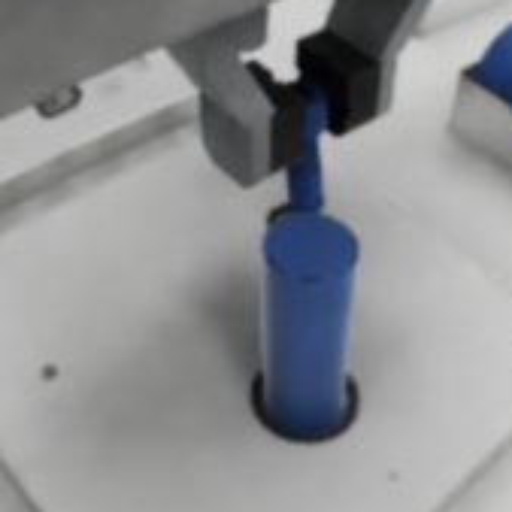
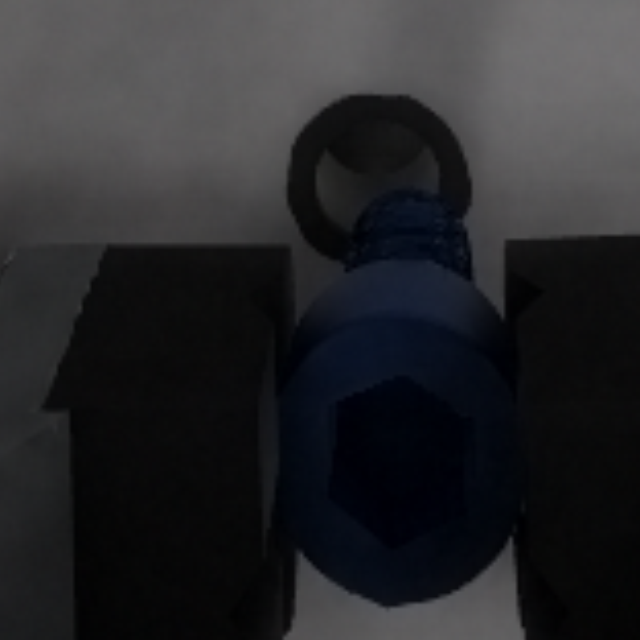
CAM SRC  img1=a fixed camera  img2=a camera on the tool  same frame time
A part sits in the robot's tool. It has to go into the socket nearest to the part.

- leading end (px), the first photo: (307, 205)
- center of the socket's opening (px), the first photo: (294, 221)
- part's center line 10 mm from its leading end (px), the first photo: (302, 168)
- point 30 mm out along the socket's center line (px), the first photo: (302, 116)
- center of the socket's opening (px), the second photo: (377, 183)
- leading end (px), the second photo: (409, 250)
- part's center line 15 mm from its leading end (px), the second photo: (404, 341)
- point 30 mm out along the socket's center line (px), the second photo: (389, 480)
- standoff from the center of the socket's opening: 5.4 mm
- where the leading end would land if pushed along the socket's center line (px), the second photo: (406, 209)
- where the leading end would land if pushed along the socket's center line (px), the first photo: (305, 222)
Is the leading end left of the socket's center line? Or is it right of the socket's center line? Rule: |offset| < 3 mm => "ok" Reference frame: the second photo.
ok
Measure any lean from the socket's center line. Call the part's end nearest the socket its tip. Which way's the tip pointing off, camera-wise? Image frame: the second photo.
Away from the camera.
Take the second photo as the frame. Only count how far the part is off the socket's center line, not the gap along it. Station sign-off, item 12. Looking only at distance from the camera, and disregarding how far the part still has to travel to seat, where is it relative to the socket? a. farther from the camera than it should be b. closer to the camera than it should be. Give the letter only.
a
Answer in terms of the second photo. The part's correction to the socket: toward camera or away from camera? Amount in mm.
Toward camera, 2.0 mm.
